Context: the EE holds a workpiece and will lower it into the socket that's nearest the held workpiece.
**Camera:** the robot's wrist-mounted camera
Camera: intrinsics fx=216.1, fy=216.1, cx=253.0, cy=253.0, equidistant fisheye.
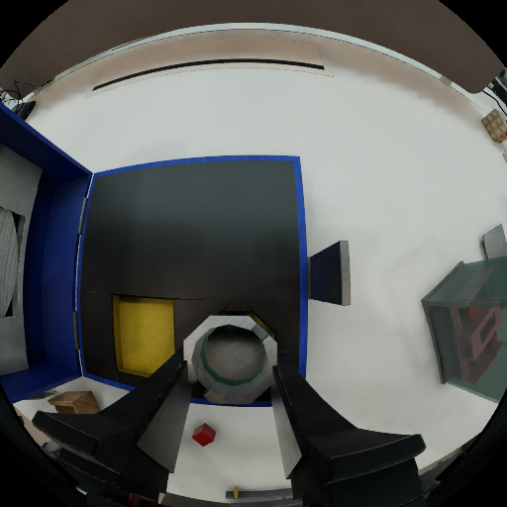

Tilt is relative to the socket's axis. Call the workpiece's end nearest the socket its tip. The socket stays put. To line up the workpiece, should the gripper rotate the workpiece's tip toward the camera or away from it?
Rotate the tip 7° toward the camera.
